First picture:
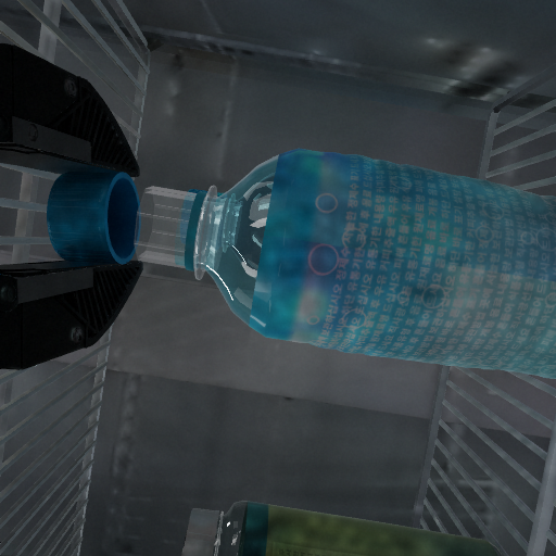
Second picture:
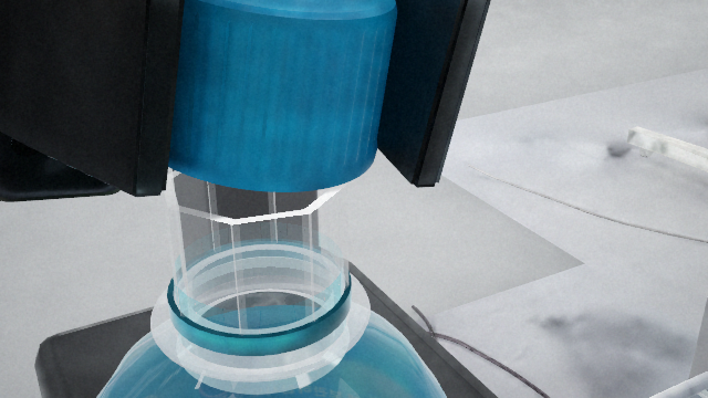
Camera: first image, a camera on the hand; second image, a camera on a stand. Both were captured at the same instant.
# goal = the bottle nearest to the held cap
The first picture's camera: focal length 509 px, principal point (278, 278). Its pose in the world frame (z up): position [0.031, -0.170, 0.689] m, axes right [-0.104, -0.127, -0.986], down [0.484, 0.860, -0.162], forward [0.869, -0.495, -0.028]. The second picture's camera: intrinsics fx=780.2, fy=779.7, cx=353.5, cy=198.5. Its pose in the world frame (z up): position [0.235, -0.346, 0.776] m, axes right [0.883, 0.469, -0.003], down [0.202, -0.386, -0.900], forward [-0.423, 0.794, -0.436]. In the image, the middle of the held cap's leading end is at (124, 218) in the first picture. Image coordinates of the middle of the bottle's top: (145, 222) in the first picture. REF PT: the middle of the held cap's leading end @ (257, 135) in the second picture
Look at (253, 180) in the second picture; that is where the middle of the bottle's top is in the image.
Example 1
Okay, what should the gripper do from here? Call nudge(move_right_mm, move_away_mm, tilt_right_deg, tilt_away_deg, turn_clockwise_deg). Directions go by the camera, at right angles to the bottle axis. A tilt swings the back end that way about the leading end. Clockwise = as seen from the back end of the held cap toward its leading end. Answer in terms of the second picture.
nudge(-0.9, 3.0, -9, 3, 0)
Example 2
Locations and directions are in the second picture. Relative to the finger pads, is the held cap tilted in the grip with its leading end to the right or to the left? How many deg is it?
0°
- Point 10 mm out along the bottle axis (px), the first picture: (115, 218)
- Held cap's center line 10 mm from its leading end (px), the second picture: (265, 61)
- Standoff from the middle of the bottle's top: 7.9 mm
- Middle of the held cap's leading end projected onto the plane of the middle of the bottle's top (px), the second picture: (260, 189)
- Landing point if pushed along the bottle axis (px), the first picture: (147, 222)
